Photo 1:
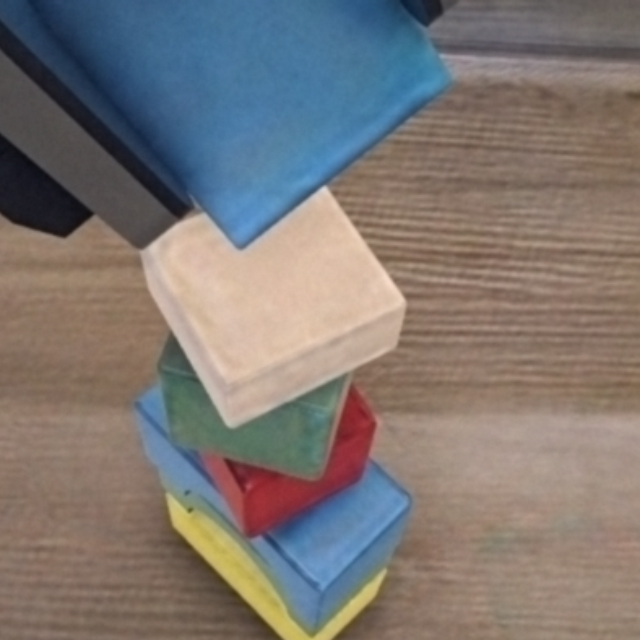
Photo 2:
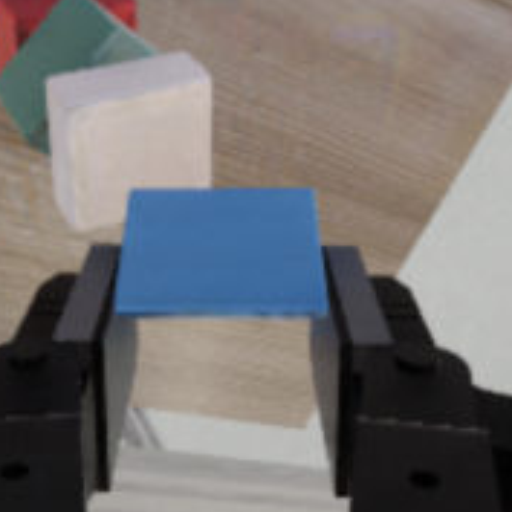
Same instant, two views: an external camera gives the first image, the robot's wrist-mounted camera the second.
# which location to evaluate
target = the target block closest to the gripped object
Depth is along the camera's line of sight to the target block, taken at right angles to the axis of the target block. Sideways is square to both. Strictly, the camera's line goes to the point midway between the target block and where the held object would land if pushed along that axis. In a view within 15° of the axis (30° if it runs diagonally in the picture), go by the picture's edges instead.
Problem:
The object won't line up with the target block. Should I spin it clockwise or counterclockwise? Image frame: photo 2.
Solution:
Spin it 2° clockwise.
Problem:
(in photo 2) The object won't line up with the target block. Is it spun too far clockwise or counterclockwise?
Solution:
It's spun 2° too far counterclockwise.
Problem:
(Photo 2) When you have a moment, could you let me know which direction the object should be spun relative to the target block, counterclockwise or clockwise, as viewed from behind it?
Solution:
Clockwise
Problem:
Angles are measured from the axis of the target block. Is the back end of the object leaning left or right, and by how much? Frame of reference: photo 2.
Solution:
Left, 24°
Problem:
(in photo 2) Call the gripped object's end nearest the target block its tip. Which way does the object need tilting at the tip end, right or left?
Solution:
Left
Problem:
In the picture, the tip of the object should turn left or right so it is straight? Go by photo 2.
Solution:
left
